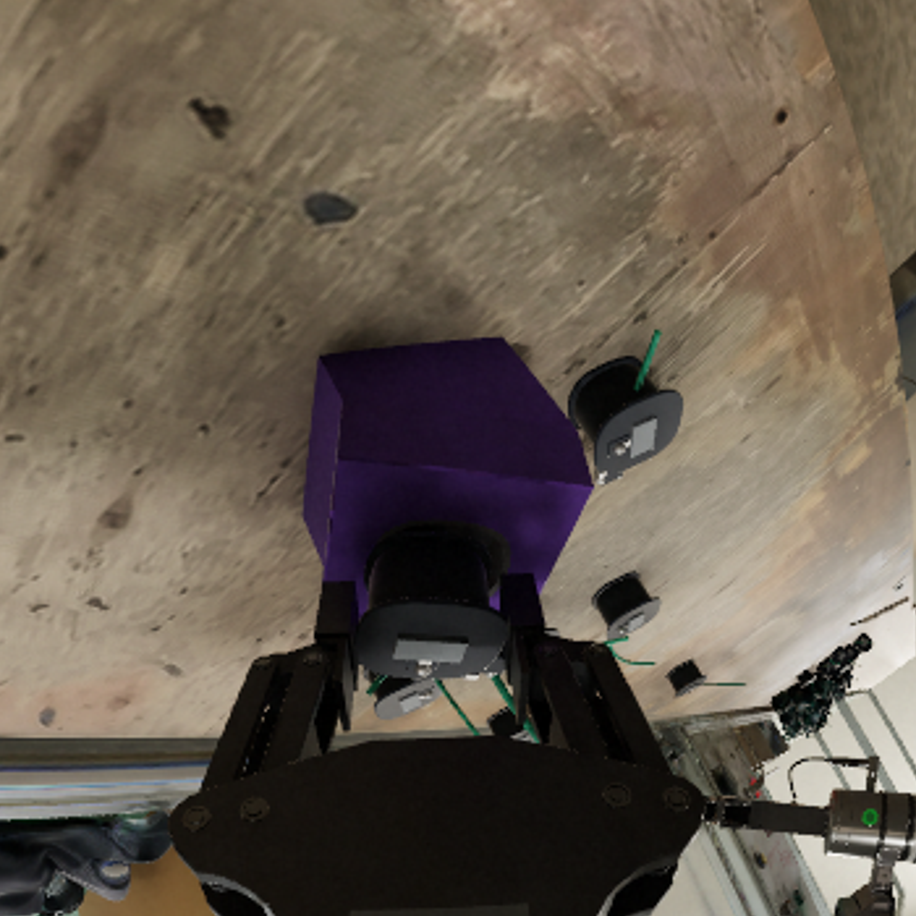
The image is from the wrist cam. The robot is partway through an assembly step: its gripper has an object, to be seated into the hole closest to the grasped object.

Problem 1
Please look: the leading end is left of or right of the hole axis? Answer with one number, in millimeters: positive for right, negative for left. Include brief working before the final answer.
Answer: Leading end at x=427, y=570, hole at x=439, y=568
Gap along the axis ≈ 2.1 mm
Pushed straight in, it lands at x=426, y=563
Its miss has a component of 12.5 px left
Scale that way ≈ 3.96 px/mm
Offset = 12.5 / 3.96 = 3.2 mm
Final answer: -3.2
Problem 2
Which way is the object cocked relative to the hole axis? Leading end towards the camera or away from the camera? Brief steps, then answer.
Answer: Leading end at x=427, y=570
30 mm back along its center line: x=430, y=677
If it were straight, that would be at x=431, y=674
The difference has a component of 3.7 px away from the camera
At about 2.23 px/mm, that's 3.7 / 2.23 = 1.7 mm
Its rear end leans asin(1.7 / 30) = 3° that way, so its leading end points towards the camera
Final answer: Towards
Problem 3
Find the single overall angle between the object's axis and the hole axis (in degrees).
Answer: 3
